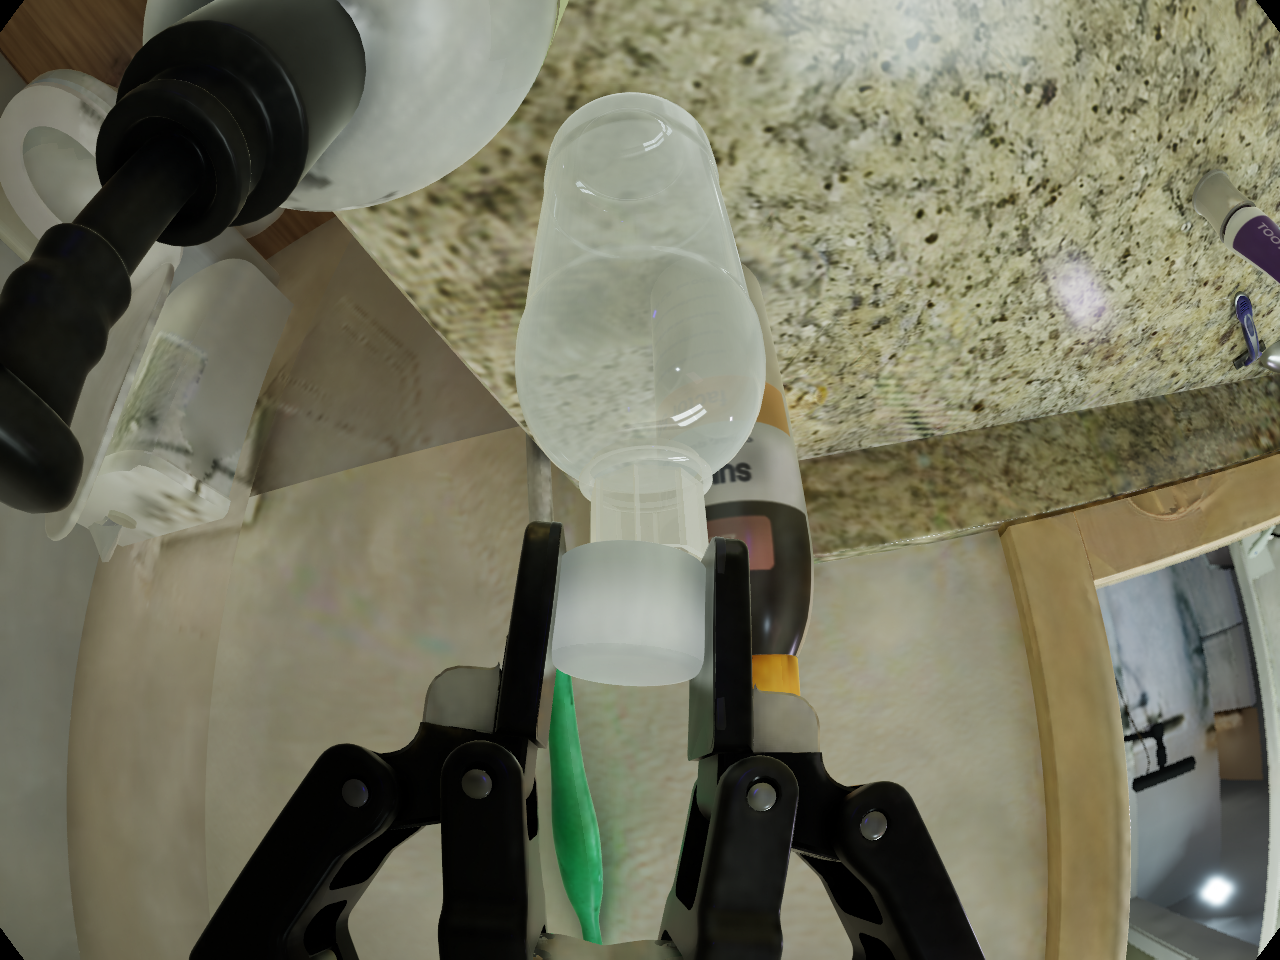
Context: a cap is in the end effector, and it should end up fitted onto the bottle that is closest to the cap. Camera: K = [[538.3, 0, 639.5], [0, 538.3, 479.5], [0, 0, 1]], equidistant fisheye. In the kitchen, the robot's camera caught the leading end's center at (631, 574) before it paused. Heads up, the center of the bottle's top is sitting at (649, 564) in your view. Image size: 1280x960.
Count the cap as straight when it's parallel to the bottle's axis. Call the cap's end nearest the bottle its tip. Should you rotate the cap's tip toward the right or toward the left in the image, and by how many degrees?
Toward the left, 4.9°

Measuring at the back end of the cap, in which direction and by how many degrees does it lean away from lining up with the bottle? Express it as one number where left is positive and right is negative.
+4.9°

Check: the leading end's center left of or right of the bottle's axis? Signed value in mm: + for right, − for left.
-3

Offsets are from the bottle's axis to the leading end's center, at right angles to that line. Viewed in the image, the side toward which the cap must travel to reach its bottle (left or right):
Right

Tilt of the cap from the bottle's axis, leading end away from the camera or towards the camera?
Away

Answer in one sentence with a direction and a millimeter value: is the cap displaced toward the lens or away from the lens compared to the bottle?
It is displaced 2 mm toward the lens.
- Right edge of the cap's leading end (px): (707, 577)
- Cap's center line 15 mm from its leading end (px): (627, 649)
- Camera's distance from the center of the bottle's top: 10.6 cm
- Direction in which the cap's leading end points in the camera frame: [0.05, -0.83, 0.56]
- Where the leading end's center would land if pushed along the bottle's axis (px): (631, 561)
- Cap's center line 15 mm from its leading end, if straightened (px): (634, 651)
